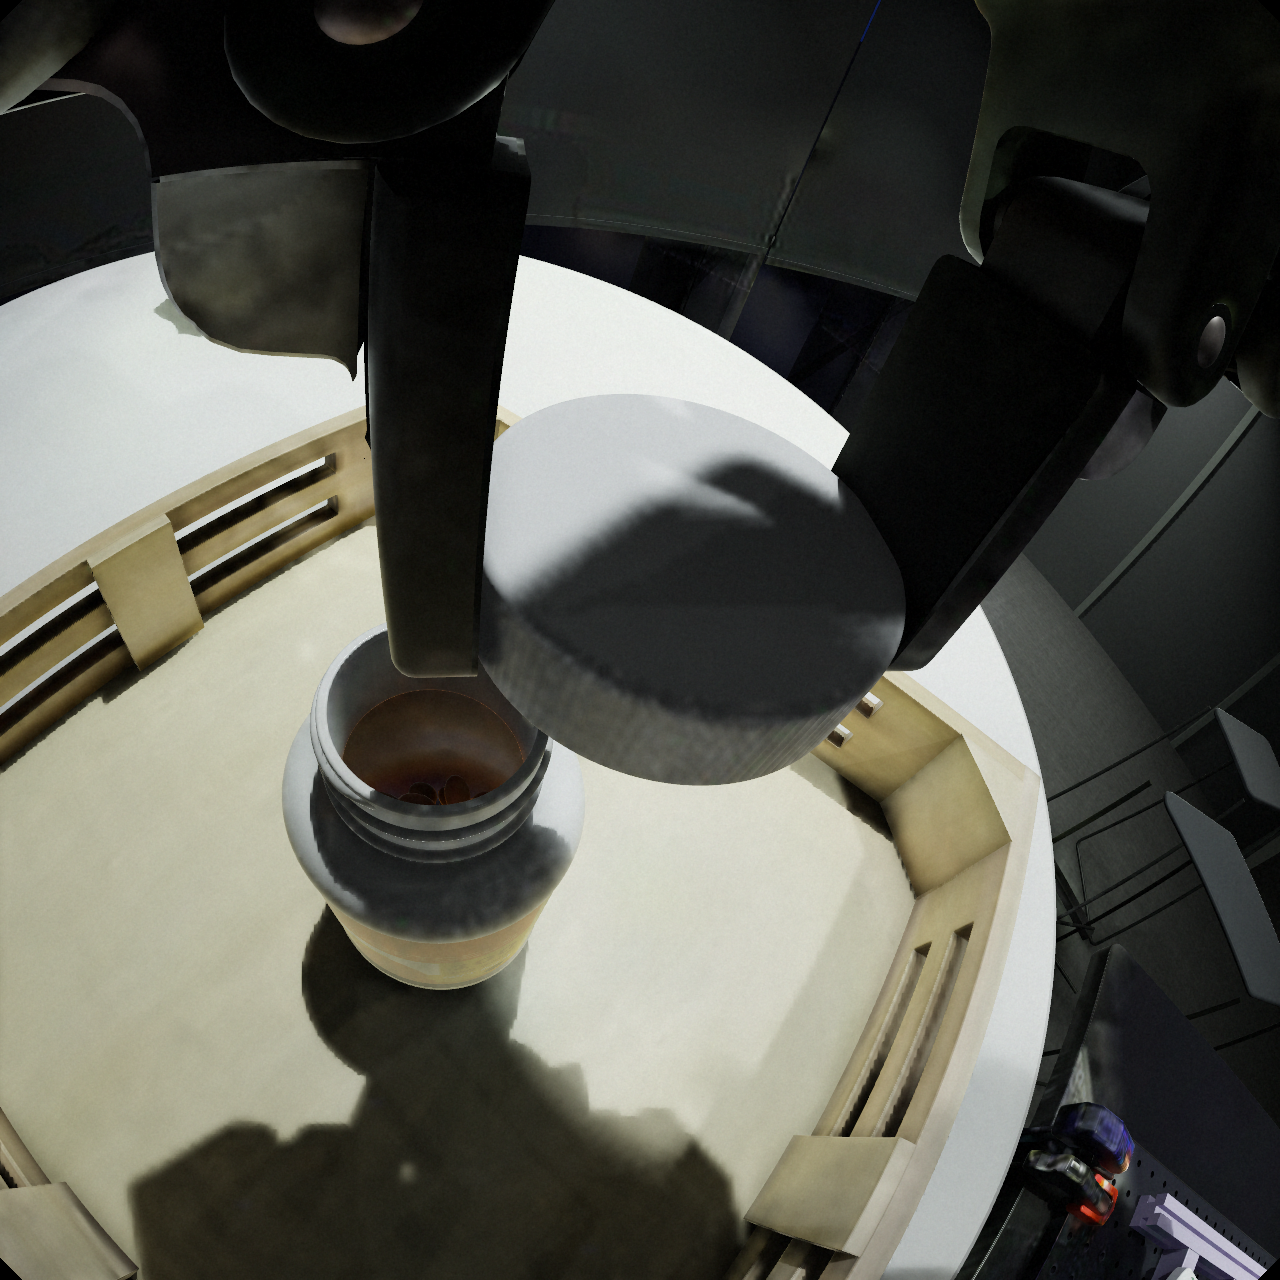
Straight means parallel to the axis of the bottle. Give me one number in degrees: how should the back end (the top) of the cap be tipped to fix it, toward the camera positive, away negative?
-3°

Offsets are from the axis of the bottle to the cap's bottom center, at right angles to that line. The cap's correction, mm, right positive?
-24.4 mm

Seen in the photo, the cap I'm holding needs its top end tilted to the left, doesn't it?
No

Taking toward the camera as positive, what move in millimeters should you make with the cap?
-4.3 mm
